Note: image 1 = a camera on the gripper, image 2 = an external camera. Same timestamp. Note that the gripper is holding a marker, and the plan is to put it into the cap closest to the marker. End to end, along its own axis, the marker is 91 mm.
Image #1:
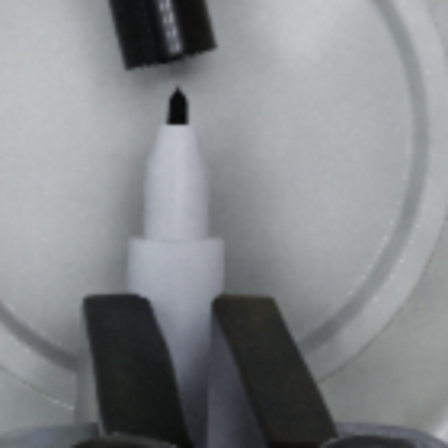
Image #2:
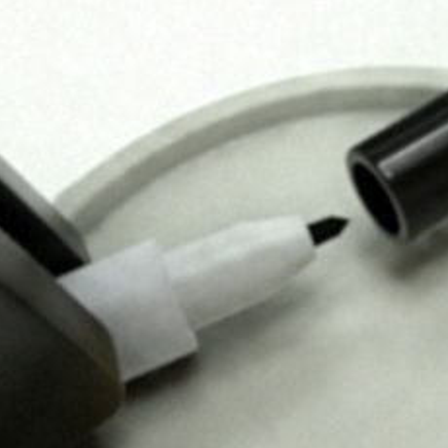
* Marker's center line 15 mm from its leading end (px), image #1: (175, 229)
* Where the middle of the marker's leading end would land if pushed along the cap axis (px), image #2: (377, 202)
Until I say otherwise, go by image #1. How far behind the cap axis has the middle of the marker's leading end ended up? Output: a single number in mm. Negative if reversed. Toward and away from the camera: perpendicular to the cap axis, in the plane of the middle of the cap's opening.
0.4
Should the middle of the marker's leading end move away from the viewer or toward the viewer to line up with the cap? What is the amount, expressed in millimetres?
0.4 mm toward
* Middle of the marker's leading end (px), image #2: (351, 218)
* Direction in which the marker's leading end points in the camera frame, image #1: [0.01, -1.00, -0.01]
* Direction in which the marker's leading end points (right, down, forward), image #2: [0.90, -0.35, 0.25]
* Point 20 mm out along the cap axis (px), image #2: (175, 321)
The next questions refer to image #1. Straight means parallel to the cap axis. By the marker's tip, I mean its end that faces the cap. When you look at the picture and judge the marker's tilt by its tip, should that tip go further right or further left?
The tip should go further left.
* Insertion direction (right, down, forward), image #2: [0.78, -0.43, 0.45]
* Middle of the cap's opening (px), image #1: (171, 60)
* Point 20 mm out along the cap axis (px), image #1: (215, 246)
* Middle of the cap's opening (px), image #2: (376, 198)
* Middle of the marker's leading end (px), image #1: (178, 86)
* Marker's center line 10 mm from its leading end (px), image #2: (243, 264)
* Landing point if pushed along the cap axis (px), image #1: (172, 60)
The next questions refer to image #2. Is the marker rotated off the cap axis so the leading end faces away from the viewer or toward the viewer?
Toward
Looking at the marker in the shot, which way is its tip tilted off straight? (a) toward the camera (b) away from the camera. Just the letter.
a
